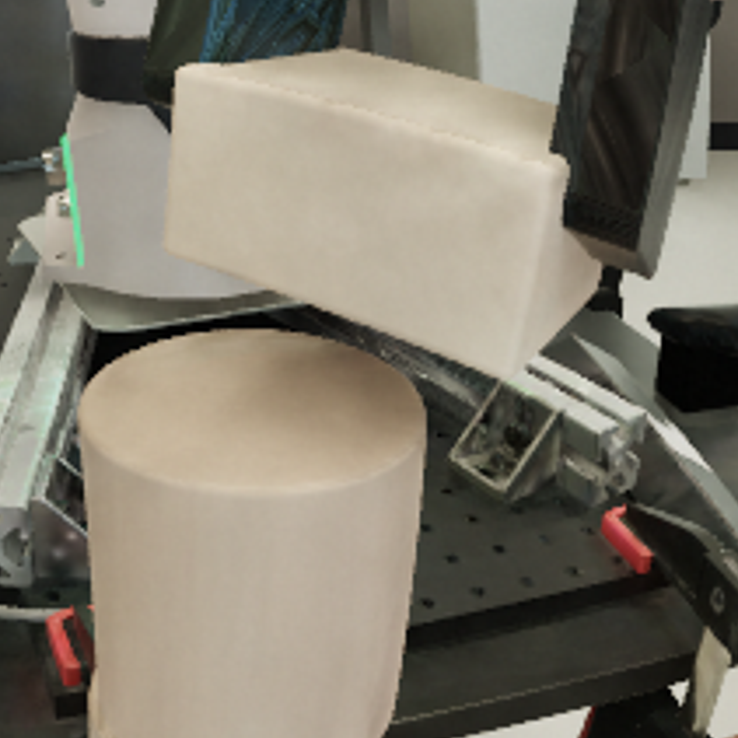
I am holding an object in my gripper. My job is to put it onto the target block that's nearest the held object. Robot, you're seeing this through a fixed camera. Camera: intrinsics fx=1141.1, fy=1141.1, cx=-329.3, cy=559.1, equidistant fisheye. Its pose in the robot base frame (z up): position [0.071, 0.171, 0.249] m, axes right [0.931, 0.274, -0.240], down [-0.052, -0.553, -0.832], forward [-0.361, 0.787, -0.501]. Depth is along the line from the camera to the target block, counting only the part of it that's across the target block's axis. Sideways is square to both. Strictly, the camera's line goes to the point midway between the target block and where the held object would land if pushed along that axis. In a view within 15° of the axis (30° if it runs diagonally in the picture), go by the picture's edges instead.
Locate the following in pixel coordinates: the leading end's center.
(397, 272)
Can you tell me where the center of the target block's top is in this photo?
(252, 396)
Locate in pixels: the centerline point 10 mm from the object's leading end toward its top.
(416, 153)
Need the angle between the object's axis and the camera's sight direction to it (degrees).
73
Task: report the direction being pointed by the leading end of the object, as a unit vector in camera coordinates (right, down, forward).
[0.08, 0.82, 0.56]
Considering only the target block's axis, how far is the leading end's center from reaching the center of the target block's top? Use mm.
7.9 mm
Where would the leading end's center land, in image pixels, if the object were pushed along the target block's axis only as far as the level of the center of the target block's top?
(395, 362)
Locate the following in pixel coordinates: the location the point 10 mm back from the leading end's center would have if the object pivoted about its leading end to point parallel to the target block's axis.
(396, 151)
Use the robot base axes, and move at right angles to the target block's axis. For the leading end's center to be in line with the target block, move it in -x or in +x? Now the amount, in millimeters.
13.6 mm -x
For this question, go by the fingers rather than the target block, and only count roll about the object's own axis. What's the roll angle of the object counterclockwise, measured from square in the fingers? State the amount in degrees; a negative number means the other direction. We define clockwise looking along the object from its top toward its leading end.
0
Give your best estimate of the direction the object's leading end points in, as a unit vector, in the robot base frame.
[-0.17, 0.01, -0.99]
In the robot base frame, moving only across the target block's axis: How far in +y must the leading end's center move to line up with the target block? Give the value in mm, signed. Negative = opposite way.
-5.0
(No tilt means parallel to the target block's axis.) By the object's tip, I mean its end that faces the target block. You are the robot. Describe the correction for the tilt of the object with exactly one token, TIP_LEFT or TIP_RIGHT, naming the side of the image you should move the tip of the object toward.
TIP_RIGHT
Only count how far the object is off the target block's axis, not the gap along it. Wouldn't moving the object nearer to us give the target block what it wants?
Yes
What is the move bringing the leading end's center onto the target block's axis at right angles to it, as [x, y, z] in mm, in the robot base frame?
[-13.6, -5.0, 0.0]
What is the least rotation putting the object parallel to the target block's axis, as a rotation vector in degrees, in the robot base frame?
[0, -10, 0]
